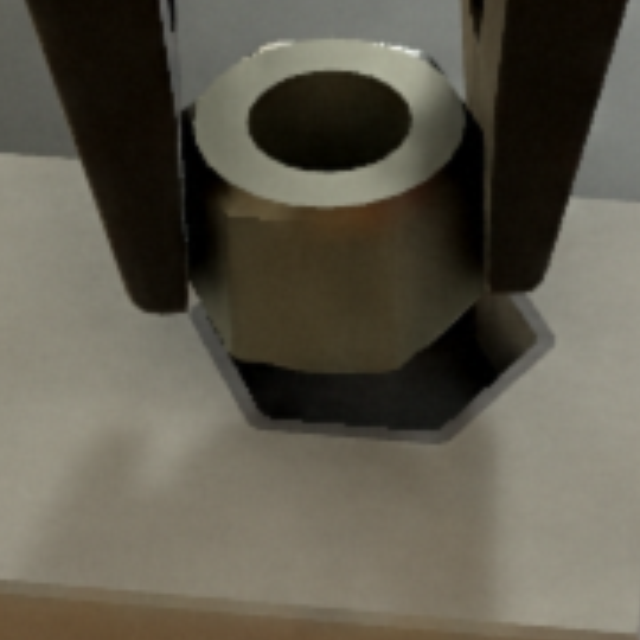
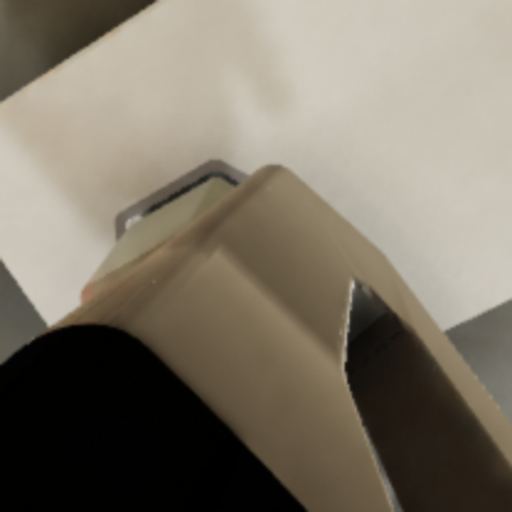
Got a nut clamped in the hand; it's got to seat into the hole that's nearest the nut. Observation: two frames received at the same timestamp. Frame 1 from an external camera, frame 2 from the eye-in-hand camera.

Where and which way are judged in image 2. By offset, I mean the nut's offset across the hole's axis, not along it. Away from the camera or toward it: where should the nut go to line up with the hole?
Away from it
